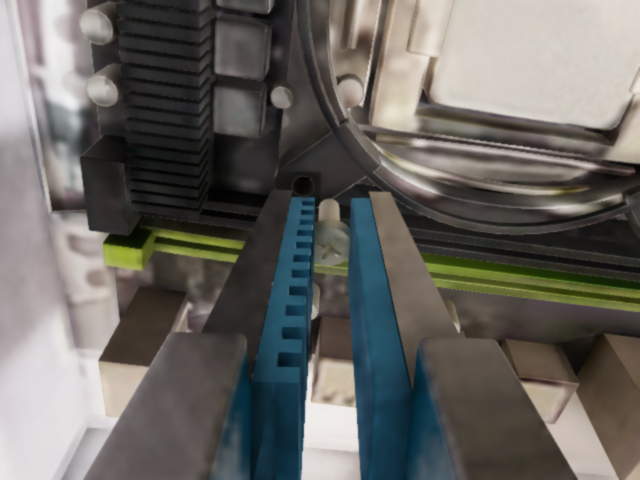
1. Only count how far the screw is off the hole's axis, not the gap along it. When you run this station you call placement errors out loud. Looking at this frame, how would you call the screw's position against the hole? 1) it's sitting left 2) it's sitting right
2
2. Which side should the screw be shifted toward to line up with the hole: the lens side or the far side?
the lens side
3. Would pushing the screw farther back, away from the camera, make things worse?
Yes
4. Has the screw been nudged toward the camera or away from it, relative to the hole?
Away from it
